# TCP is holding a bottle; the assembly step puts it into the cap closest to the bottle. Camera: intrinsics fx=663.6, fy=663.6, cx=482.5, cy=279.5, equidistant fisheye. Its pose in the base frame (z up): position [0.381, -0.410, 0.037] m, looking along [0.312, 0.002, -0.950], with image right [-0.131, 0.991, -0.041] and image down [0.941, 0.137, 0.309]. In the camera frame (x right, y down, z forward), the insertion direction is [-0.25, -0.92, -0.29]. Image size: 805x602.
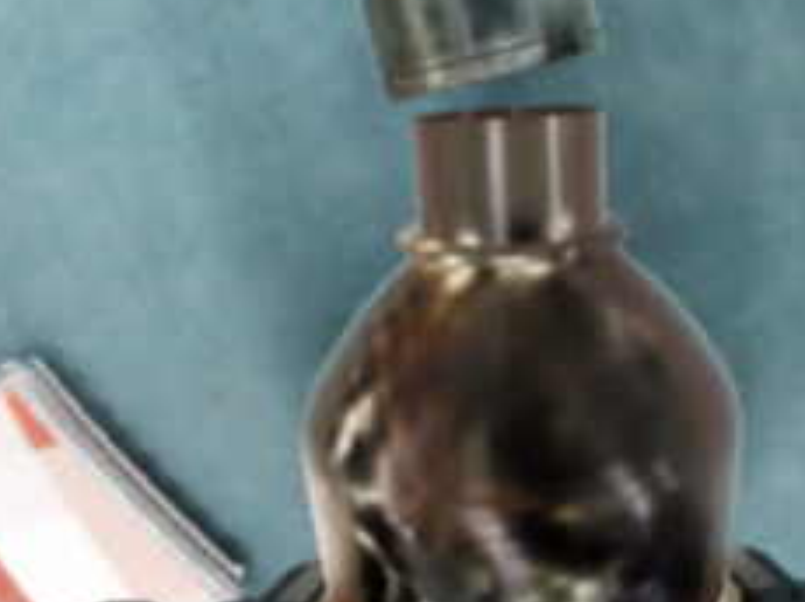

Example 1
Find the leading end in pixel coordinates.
[506, 112]
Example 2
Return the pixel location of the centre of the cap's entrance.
[495, 76]
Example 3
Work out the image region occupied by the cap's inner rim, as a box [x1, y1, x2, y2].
[395, 52, 595, 103]
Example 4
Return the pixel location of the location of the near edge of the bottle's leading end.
[508, 118]
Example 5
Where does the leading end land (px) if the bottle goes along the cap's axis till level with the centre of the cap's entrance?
[497, 76]
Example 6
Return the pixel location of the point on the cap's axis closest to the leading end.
[504, 111]
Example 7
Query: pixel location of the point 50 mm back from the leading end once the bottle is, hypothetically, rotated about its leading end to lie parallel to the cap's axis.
[586, 438]
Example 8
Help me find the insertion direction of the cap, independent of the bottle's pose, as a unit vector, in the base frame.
[-0.93, -0.38, 0.00]
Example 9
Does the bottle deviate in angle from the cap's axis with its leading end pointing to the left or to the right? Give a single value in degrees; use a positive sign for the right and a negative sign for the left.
11
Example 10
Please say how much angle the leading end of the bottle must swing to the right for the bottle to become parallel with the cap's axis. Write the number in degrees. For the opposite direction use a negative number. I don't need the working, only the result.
-11
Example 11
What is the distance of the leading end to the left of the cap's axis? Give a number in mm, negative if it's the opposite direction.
-0.3
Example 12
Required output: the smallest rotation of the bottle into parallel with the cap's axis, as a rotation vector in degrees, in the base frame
[0, 0, 11]
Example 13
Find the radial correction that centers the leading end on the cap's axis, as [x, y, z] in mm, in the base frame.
[0.1, -0.3, -2.4]
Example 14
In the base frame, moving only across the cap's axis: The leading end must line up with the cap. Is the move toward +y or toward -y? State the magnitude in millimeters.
-y, 0.3 mm
